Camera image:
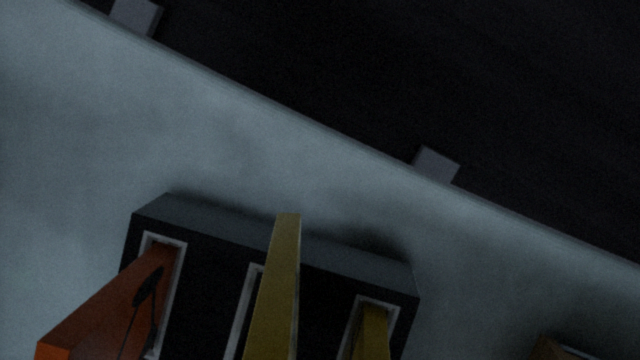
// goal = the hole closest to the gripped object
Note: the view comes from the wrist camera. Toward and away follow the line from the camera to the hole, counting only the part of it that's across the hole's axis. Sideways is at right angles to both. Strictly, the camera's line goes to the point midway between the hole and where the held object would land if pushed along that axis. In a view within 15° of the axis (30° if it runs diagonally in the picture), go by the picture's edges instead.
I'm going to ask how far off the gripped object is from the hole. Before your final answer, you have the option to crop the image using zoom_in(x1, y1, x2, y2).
zoom_in(120, 10, 470, 360)
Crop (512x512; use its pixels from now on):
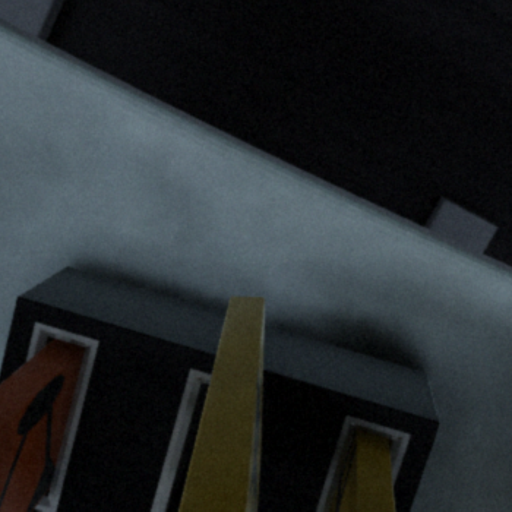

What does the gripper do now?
Tilt the gripped object's back end 4.7° left, pivoting on its leading end. Turn it 13.9° clockwise, as seen from its back end. Shift the gripped object 2 mm left and 24 mm away from the camera. Then guide it straight in.
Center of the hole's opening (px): (197, 466)
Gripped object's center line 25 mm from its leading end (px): (239, 424)
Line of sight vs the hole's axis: 26.7°
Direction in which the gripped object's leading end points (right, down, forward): [-0.01, -0.20, 0.98]
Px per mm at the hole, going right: 4.7
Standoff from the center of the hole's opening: 2 mm
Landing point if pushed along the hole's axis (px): (247, 372)
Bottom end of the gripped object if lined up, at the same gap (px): (195, 470)
